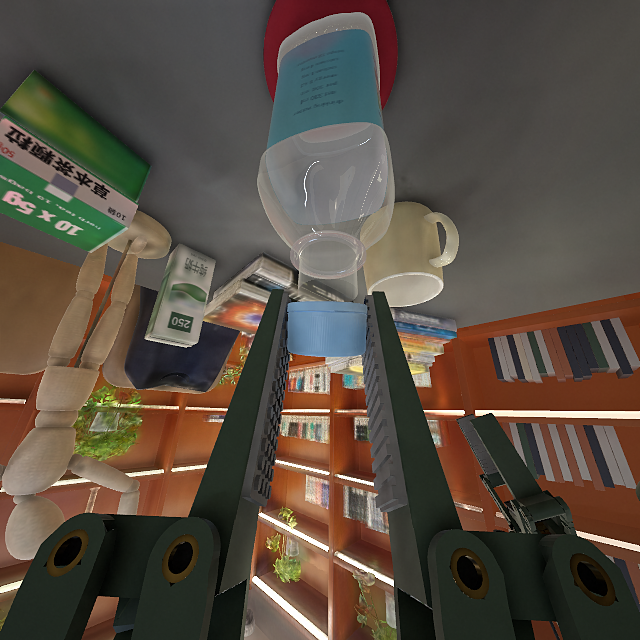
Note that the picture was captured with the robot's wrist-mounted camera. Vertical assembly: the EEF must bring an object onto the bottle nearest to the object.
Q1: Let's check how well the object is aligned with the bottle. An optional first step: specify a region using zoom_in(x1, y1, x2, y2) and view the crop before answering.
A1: zoom_in(240, 210, 430, 400)
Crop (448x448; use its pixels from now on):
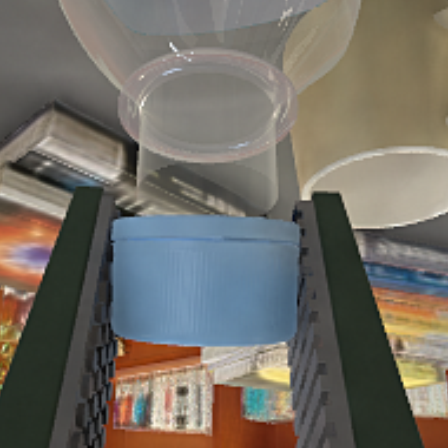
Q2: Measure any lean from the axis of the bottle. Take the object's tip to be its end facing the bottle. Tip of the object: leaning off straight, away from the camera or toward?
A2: Toward
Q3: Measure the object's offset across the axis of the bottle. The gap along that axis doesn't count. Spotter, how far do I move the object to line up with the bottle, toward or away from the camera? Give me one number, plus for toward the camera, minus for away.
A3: -2 mm
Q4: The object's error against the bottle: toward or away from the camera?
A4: Toward
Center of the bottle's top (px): (207, 117)
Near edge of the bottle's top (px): (208, 53)
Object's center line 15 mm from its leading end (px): (203, 312)
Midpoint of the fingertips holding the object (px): (205, 247)
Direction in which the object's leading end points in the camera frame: [0.02, -1.00, 0.02]
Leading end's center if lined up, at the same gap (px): (206, 229)
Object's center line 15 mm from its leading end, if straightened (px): (204, 309)
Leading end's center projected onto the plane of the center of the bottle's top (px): (207, 110)
